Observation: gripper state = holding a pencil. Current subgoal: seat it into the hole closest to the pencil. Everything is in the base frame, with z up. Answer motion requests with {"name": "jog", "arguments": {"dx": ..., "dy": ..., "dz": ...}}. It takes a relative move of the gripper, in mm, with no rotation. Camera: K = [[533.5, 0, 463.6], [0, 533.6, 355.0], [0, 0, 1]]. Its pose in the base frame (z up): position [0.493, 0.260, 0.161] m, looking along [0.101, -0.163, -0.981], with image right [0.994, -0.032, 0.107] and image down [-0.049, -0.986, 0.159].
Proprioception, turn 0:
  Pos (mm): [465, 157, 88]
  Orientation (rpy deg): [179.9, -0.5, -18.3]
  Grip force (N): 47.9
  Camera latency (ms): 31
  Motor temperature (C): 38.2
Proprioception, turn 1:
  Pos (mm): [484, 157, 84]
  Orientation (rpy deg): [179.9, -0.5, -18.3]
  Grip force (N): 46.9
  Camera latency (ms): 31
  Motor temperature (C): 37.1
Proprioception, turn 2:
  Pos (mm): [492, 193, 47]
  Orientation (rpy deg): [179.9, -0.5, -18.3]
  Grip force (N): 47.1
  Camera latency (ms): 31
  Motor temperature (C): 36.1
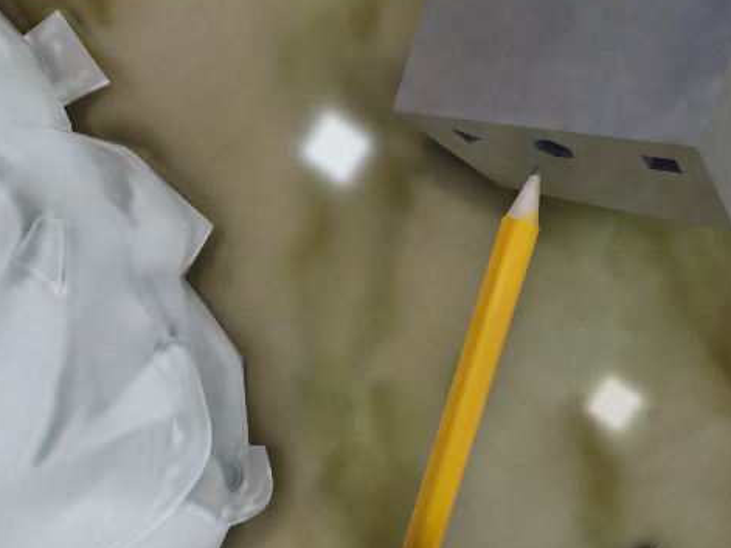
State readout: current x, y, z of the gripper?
[492, 193, 47]
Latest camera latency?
31 ms
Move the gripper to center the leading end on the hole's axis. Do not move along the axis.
{"name": "jog", "arguments": {"dx": 2, "dy": -1, "dz": 0}}
